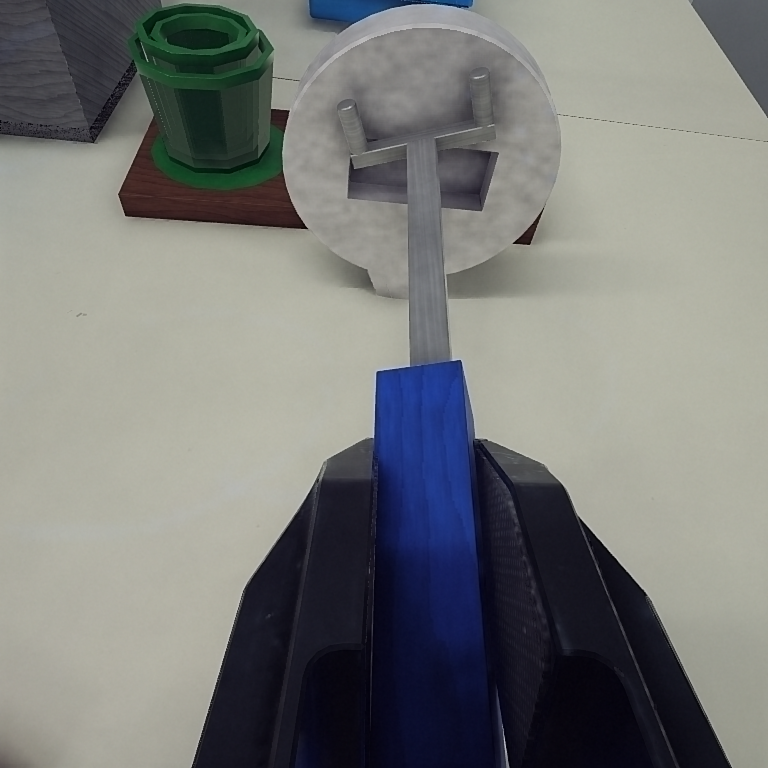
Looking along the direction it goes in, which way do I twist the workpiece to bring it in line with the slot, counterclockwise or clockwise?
Twist it 20° clockwise.

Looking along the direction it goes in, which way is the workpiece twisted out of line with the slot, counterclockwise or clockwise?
It's twisted 20° counterclockwise out of line.

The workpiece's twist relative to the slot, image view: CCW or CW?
CCW

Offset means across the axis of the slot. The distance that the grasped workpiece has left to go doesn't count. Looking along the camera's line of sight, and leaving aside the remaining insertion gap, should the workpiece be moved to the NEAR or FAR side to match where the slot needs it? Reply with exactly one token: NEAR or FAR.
FAR

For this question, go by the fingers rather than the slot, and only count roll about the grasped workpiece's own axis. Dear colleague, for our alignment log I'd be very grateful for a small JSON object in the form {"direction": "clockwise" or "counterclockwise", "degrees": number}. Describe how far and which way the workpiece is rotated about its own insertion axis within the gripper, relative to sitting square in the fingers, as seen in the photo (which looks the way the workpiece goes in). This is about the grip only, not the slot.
{"direction": "counterclockwise", "degrees": 15}
